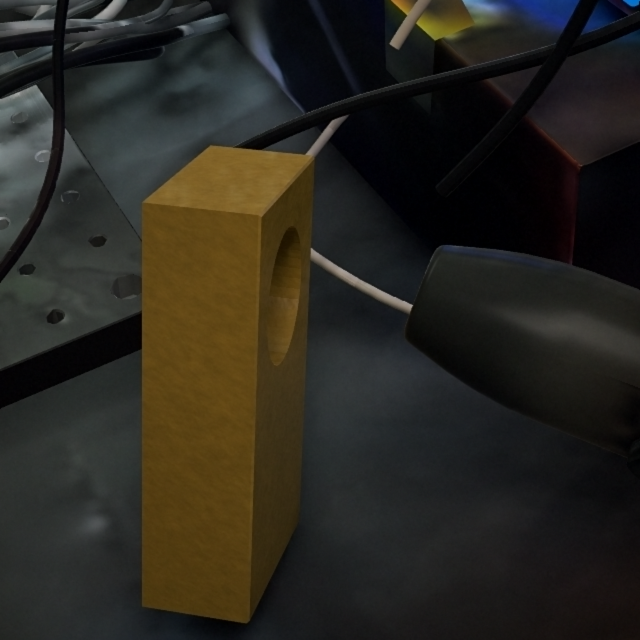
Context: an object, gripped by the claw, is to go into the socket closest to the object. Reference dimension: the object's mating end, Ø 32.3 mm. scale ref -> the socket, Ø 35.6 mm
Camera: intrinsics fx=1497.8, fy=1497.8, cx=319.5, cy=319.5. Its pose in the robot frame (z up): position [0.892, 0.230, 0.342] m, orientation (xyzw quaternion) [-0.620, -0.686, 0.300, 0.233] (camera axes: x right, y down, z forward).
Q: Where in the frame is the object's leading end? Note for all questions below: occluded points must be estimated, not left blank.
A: (419, 290)
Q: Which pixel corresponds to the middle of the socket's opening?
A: (284, 295)
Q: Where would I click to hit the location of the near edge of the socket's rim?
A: (269, 294)
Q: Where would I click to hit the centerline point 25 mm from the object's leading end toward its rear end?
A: (515, 327)
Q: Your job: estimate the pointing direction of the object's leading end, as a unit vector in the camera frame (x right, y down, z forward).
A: [-0.93, -0.36, 0.09]
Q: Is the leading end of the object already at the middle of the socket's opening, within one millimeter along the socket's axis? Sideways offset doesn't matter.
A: no
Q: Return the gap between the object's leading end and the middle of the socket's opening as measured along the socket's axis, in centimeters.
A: 3.47
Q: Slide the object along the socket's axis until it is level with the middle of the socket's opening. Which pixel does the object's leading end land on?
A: (282, 274)
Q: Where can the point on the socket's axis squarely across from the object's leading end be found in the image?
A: (420, 312)
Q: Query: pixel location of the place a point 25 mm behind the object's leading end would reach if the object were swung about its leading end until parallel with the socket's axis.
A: (521, 302)
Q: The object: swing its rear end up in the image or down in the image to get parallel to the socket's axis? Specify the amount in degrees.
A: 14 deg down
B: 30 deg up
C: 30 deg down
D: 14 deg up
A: D
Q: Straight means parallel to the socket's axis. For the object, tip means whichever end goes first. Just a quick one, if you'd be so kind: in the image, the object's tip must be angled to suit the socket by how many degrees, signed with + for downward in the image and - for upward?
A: +14°
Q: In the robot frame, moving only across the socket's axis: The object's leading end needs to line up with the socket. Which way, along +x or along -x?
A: -x
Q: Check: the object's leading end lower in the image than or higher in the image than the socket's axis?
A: higher
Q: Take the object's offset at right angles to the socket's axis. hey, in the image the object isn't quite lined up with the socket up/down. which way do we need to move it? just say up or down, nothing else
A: down
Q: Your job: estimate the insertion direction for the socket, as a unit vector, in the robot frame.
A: [-0.10, -1.00, 0.00]
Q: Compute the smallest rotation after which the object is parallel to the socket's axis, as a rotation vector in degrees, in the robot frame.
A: [14, -1, 6]
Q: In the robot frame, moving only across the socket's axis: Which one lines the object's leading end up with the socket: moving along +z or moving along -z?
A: -z
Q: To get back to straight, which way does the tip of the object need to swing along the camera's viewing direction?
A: Away from the camera
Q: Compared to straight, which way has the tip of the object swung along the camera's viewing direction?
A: Toward the camera
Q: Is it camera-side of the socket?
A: Yes.
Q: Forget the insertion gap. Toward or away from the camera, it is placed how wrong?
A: Too much toward the camera
